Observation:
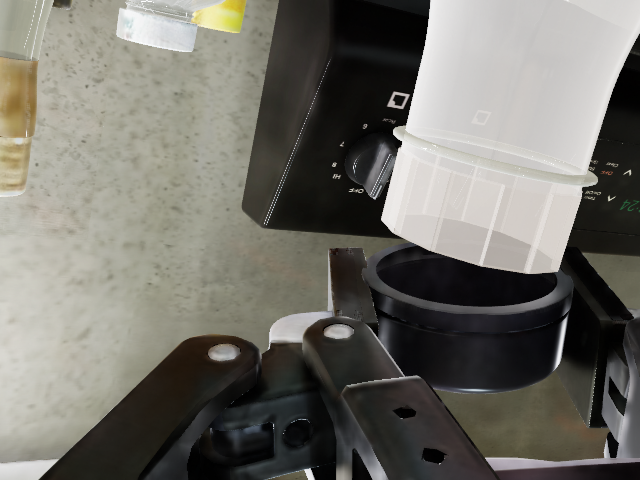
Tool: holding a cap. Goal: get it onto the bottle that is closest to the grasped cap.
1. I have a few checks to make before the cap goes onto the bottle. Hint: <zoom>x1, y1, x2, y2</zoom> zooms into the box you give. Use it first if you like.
<zoom>270, 70, 640, 440</zoom>
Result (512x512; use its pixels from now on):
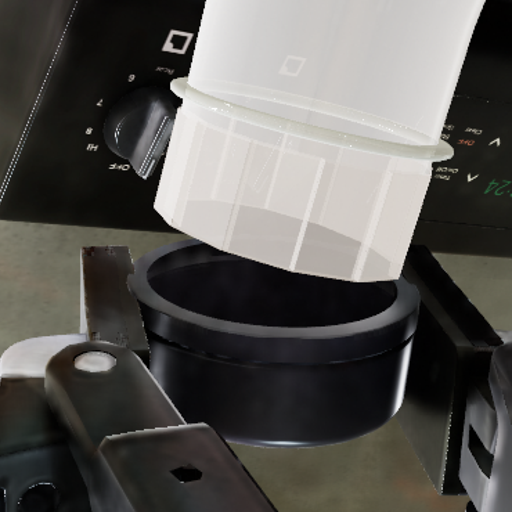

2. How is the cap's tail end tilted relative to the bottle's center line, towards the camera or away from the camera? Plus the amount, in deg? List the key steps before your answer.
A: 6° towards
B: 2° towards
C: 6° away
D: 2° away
Leading end at (270, 278)
10 mm back along its center line: (266, 342)
If it were straight, that would be at (252, 342)
The difference has a component of 2.3 px away from the camera
At about 2.14 px/mm, that's 2.3 / 2.14 = 1.1 mm
Its tail end leans asin(1.1 / 10) = 6° that way, so its leading end points towards the camera
Answer: C

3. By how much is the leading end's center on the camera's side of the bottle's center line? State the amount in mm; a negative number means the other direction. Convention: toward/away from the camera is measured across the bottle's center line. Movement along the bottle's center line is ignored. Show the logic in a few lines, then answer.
Leading end at (270, 278), bottle at (276, 235)
Gap along the axis ≈ 6.4 mm
Pushed straight on, it lands at (282, 236)
Its miss has a component of 0.8 px away from the camera
Scale that way ≈ 1.54 px/mm
Offset = 0.8 / 1.54 = 0.5 mm
Answer: -0.5

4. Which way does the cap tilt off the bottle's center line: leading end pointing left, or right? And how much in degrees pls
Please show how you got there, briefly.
Leading end at (270, 278)
10 mm back along its center line: (266, 342)
If it were straight, that would be at (252, 342)
The difference has a component of 13.8 px right
At about 6.97 px/mm, that's 13.8 / 6.97 = 2.0 mm
Its tail end leans asin(2.0 / 10) = 12° that way, so its leading end points left
Answer: left, 12°
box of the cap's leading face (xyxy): [126, 232, 420, 336]
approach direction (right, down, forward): [0.21, -0.94, -0.26]
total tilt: 13°
